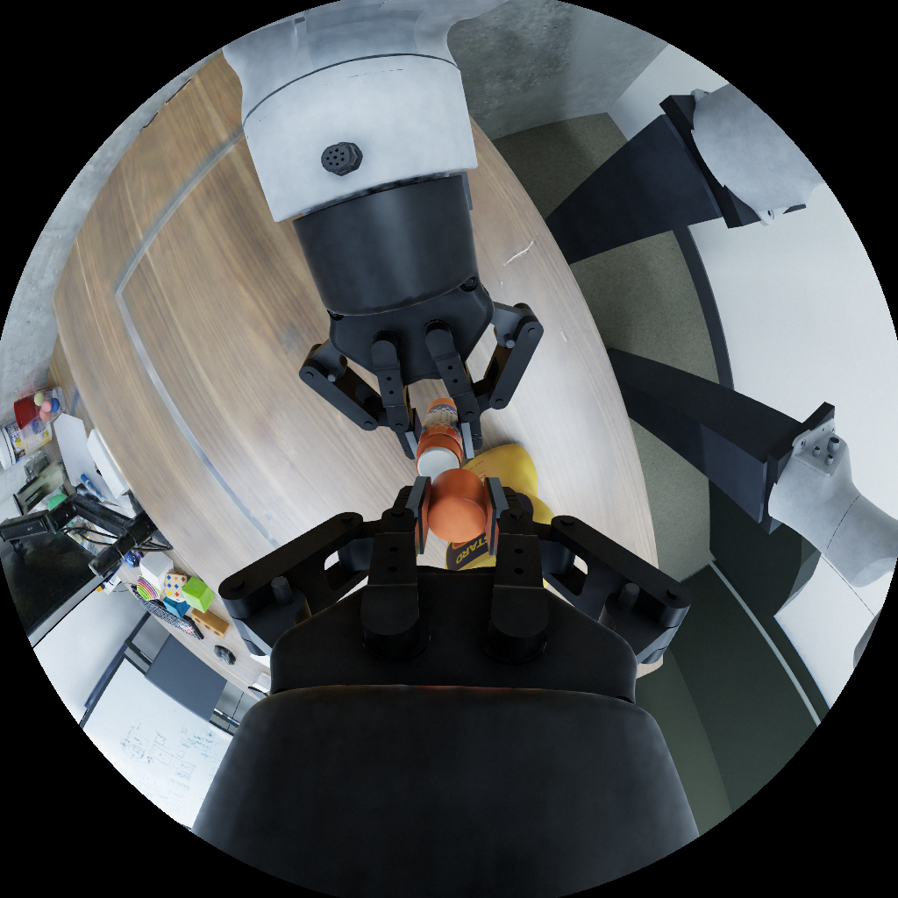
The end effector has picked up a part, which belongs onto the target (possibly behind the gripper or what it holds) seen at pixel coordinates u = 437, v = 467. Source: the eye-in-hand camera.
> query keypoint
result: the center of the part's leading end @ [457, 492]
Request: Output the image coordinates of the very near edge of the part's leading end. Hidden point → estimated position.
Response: [459, 468]
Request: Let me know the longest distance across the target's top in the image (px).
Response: 41 px
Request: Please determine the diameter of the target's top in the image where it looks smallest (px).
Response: 36 px
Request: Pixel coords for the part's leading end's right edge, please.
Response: [484, 493]
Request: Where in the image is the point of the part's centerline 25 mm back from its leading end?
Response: [457, 521]
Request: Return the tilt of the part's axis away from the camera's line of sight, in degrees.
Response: 32°
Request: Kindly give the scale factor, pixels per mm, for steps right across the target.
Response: 1.8
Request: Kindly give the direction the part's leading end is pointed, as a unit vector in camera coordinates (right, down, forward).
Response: [0.03, -0.41, 0.91]
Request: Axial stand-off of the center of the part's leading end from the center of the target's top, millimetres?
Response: 16 mm
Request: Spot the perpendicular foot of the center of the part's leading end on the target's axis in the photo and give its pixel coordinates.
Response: [436, 482]
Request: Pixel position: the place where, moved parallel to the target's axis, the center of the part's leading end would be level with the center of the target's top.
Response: [457, 477]
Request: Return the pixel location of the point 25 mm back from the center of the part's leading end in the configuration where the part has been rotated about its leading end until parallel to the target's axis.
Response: [457, 521]
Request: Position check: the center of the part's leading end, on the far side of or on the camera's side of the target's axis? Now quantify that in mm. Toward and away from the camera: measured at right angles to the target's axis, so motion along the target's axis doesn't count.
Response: Far side, 5 mm
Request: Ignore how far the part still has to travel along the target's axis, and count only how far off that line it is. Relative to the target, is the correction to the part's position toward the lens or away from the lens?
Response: Toward the lens
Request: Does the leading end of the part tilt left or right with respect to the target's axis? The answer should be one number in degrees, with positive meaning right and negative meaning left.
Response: 0
